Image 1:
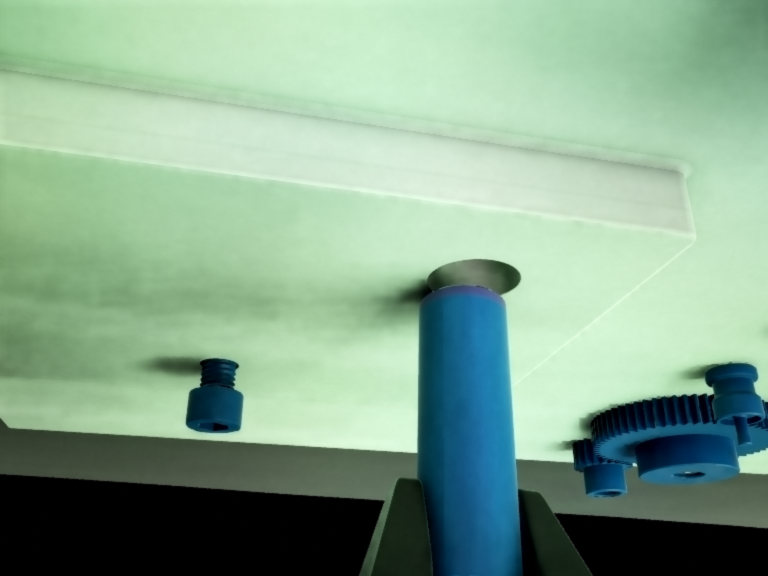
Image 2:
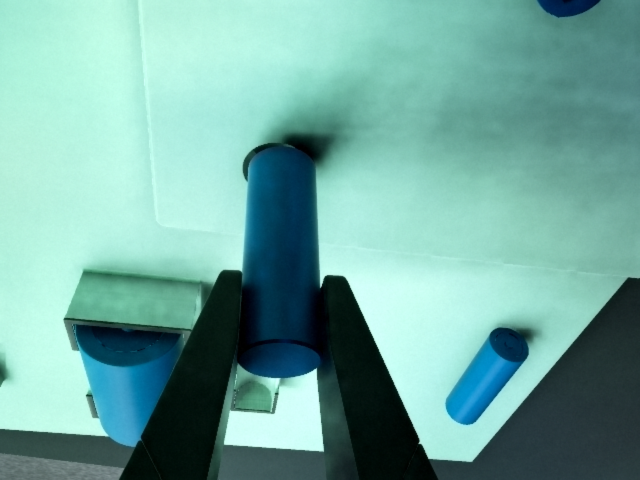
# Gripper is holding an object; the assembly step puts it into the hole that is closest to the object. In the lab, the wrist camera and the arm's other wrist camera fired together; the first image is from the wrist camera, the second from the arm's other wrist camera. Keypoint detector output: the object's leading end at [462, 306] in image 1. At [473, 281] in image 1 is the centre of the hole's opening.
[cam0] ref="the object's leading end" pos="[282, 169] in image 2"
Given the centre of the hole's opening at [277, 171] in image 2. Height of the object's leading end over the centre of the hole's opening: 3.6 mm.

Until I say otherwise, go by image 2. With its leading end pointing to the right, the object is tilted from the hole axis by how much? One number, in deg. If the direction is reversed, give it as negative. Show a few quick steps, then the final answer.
Leading end at [282, 169]
30 mm back along its center line: [280, 274]
If it were straight, that would be at [274, 263]
The difference has a component of 7.4 px to the right
At about 4.93 px/mm, that's 7.4 / 4.93 = 1.5 mm
Its rear end leans asin(1.5 / 30) = 3° that way, so its leading end points to the left
Final answer: -3
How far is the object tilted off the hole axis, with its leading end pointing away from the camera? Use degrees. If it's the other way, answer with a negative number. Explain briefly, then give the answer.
If it were straight, the object would be seen about 39° from end-on
It's seen about 45° from end-on
Its rear end leans 45 - 39 = 6° further from the camera, so its leading end points nearer to the camera
Final answer: -6
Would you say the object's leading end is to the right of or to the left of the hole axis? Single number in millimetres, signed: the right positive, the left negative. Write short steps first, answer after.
Leading end at [282, 169], hole at [277, 171]
Gap along the axis ≈ 3.6 mm
Pushed straight in, it lands at [283, 160]
Its miss has a component of 5.0 px to the right
Scale that way ≈ 4.1 px/mm
Offset = 5.0 / 4.1 = 1.2 mm
Final answer: 1.2
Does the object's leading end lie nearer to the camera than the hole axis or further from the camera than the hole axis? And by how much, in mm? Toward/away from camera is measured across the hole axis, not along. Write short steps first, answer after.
Image 2: leading end at [282, 169], hole at [277, 171]
Image 1: leading end at [462, 306], hole at [473, 281]
Let g be the gap along the axis, d the offset away from image 2's camera, and s the offset to the right in image 2
s ≈ 1.2 mm
In image 2 it looks -0.5 mm out along the axis: 0.63 g + 0.78 d - 0.01 s = -0.5
In image 1 it looks 4.5 mm out along the axis: 0.9 g - 0.41 d - 0.14 s = 4.5
Solving: g = 3.6 mm, d = -3.5 mm
Final answer: 3.5 mm nearer
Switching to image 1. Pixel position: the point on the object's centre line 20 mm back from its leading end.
[464, 407]
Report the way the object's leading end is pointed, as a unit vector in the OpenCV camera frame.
[0.04, -0.85, 0.53]
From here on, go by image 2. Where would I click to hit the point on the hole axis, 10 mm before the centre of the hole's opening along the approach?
[274, 198]
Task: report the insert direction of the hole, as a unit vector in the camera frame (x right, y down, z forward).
[0.00, -0.72, 0.70]
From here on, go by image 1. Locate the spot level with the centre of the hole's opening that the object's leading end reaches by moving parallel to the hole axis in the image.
[461, 288]
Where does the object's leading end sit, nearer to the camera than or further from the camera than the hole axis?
further
